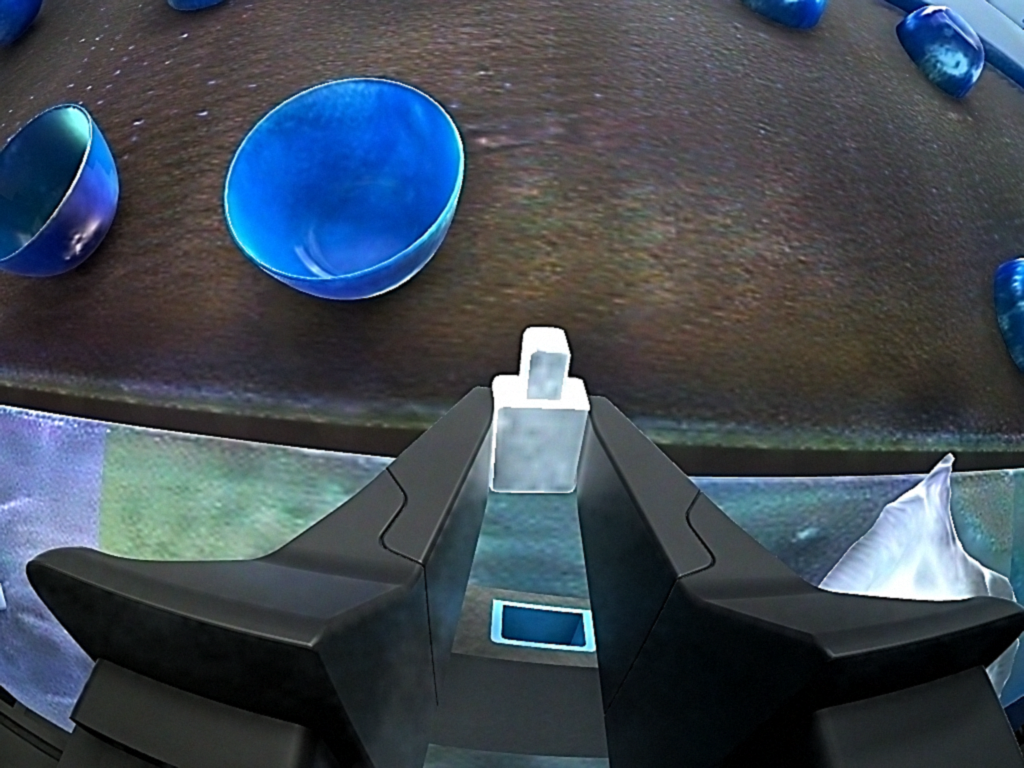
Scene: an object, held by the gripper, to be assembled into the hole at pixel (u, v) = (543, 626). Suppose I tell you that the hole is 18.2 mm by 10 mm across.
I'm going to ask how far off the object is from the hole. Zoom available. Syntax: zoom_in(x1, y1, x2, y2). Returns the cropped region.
zoom_in(260, 208, 820, 768)
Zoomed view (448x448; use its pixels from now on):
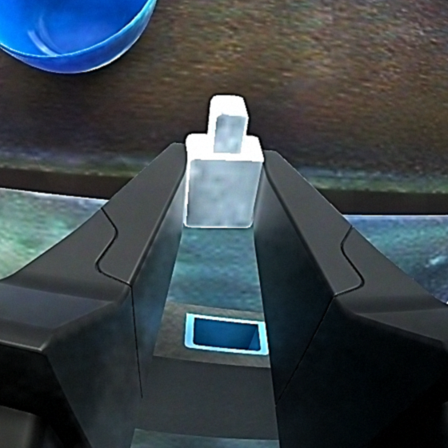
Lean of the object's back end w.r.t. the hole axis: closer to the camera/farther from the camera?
closer
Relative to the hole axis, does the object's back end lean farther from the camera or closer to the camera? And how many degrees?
11 degrees closer
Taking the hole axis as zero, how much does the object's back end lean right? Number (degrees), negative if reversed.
-3
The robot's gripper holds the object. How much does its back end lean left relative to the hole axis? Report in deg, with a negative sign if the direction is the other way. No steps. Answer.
3
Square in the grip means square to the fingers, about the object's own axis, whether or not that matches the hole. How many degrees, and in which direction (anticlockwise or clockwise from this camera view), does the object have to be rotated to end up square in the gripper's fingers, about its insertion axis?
5°, clockwise
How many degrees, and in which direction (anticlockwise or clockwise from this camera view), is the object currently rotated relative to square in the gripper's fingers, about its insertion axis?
5°, anticlockwise
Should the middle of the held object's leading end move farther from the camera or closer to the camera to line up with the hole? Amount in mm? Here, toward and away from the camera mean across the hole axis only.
11.3 mm closer
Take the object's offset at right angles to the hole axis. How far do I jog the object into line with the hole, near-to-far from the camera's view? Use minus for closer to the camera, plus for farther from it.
-11.3 mm
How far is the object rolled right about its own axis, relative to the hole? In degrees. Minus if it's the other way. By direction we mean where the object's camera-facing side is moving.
5
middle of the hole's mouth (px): x=226, y=334
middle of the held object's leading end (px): x=216, y=216
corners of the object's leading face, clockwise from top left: x=182, y=203, x=247, y=205, x=252, y=229, x=182, y=228
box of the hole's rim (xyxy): [192, 317, 261, 351]
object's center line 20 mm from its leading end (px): x=224, y=151
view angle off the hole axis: 42 degrees
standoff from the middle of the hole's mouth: 29.3 mm
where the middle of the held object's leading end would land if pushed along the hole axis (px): x=197, y=297
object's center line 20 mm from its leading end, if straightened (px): x=232, y=145
